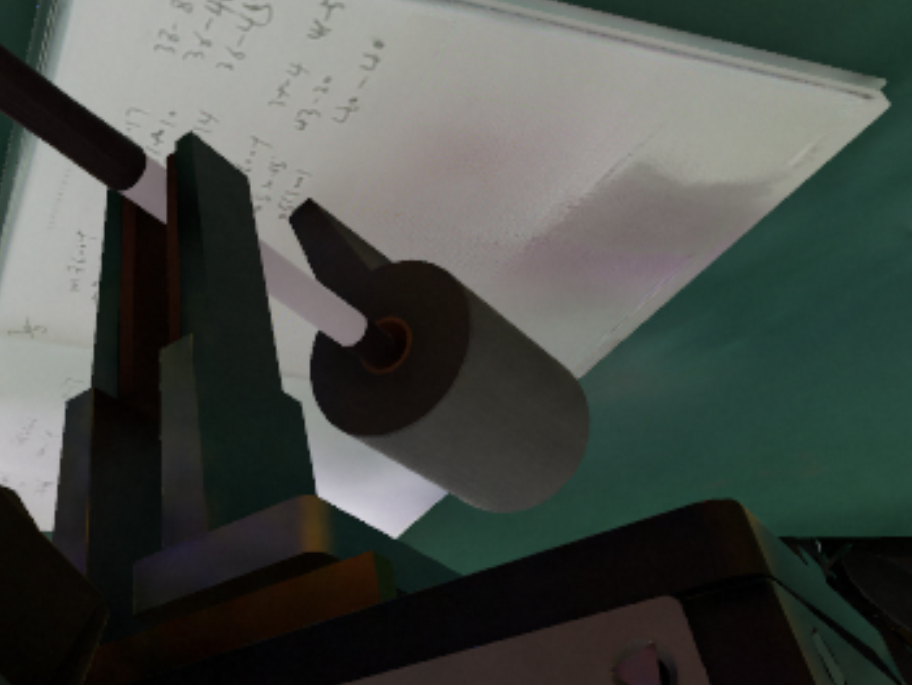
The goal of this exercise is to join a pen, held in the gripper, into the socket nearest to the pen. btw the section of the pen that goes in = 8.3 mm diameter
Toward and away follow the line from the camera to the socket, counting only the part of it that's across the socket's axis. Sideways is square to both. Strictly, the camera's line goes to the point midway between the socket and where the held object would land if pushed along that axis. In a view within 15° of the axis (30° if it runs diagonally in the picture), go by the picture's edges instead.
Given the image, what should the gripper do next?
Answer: Shift the pen 2 mm up in the image. Then guide it straight in.
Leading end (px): (381, 350)
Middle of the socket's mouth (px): (385, 344)
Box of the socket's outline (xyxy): [363, 321, 407, 369]
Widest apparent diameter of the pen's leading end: 36 px
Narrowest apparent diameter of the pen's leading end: 28 px
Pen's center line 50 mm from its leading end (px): (239, 249)
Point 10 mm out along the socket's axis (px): (358, 326)
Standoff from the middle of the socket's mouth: 0 mm
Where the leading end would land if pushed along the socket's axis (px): (381, 351)
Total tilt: 1.5 degrees
